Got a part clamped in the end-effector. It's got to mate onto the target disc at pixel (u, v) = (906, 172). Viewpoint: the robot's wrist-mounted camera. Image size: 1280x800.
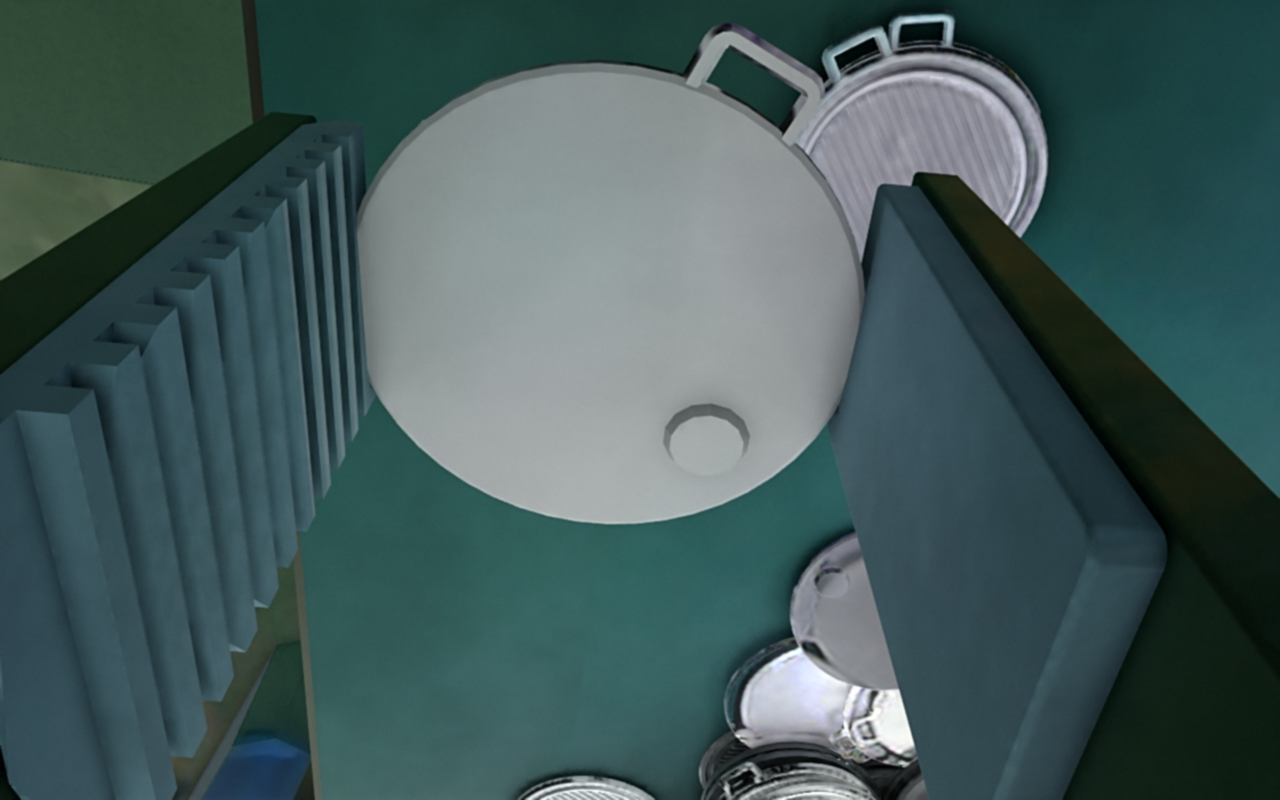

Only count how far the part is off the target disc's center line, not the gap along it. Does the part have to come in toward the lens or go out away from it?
out

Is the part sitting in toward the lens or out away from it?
in

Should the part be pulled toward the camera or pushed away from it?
pushed

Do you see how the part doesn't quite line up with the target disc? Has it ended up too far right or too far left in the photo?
It's ended up too far left.

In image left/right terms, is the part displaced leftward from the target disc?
Yes
